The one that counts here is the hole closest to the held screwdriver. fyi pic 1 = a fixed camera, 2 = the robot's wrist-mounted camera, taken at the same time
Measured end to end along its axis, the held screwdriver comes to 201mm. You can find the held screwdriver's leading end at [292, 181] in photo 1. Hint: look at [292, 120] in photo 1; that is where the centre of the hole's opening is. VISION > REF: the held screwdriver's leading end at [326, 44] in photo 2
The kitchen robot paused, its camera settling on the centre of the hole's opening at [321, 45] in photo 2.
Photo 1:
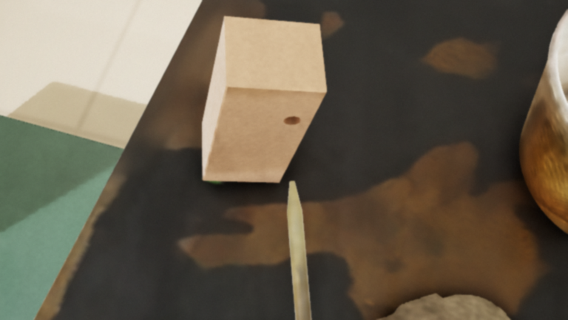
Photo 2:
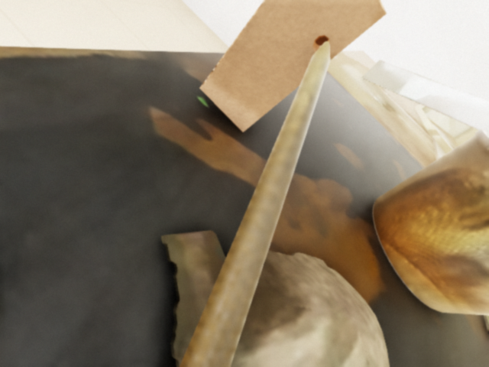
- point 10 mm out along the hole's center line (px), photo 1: [294, 141]
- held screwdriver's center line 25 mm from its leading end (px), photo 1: [297, 245]
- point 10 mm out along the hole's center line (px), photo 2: [320, 50]
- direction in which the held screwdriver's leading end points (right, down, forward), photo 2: [0.37, -0.80, 0.48]
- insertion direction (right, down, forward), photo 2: [0.29, -0.69, 0.66]
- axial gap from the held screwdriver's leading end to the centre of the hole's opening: 30 mm
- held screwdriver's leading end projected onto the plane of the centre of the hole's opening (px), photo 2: [327, 28]
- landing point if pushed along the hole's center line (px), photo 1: [286, 114]

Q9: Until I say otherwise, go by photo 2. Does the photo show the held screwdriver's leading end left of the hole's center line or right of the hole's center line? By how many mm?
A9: 1 mm right

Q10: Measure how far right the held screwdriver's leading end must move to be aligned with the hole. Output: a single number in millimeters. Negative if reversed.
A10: -1

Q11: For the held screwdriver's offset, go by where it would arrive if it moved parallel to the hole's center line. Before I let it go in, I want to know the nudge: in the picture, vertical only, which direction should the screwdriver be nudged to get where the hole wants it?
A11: Down

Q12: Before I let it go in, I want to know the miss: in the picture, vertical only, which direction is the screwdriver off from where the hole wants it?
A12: Up

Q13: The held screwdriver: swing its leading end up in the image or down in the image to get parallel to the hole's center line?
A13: down

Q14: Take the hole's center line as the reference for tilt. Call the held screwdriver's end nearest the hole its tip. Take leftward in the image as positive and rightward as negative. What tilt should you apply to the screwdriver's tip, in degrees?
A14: 5°

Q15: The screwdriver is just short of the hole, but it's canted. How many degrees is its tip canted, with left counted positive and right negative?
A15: -5°

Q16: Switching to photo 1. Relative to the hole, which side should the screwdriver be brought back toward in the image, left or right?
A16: Right

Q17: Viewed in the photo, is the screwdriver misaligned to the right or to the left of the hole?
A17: Left
